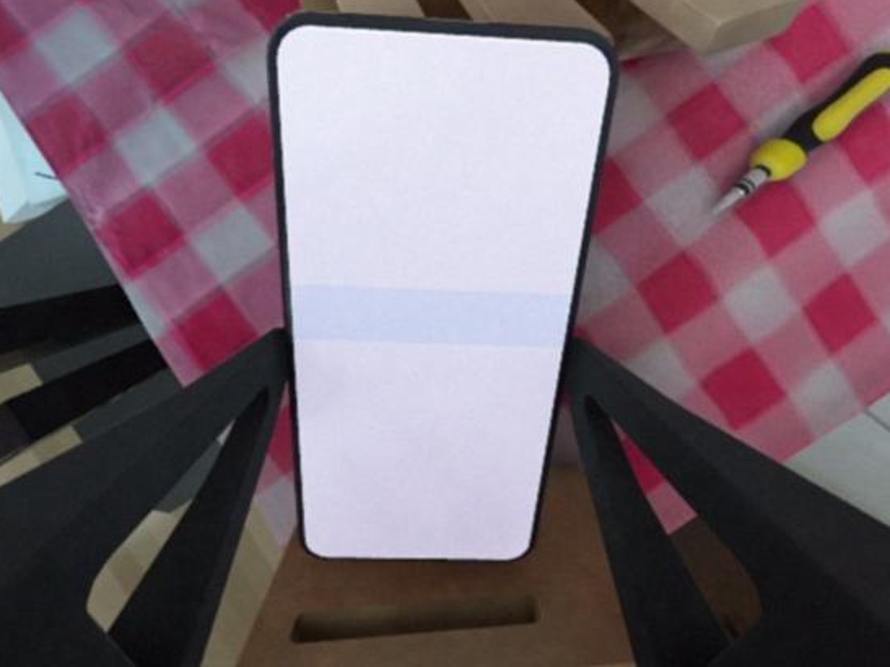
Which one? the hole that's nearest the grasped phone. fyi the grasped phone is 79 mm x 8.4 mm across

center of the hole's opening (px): (416, 617)
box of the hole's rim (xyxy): [292, 594, 540, 642]
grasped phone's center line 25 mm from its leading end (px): (420, 496)
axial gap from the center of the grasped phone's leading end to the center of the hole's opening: 15.5 mm
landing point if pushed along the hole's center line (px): (420, 595)
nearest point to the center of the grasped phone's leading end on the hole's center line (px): (413, 570)
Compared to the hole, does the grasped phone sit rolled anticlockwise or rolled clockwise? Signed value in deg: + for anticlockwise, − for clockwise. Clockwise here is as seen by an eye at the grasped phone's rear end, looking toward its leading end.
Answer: 0.1
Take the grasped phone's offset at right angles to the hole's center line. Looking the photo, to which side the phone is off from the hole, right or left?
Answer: Right
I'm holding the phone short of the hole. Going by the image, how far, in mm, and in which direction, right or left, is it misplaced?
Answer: 1.9 mm, right
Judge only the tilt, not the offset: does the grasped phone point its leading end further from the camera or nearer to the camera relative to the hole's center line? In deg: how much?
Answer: 16.2° further
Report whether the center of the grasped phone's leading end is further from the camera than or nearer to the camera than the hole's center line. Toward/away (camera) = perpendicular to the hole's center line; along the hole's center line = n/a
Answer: further
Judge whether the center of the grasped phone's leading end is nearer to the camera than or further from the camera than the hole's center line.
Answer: further
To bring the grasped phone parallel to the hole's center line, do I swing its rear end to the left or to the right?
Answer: left
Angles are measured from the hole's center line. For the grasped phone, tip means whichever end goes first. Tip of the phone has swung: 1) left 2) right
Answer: 1
